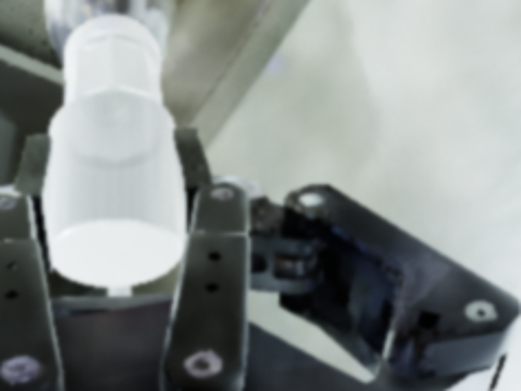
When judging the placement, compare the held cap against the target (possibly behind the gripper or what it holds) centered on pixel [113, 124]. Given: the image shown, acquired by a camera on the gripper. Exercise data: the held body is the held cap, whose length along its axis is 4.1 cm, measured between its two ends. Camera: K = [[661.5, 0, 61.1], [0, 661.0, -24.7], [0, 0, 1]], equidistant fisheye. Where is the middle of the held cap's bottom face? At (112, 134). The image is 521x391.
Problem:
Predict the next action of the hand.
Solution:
Tilt the held cap's back end 9.8 deg closer to the camera, pivoting on its leading end. Then slide it straight on.
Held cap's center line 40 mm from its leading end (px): (115, 254)
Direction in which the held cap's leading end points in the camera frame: [0.03, -0.57, 0.82]
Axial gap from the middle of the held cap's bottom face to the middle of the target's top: 7 mm
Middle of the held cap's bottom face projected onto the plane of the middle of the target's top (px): (111, 120)
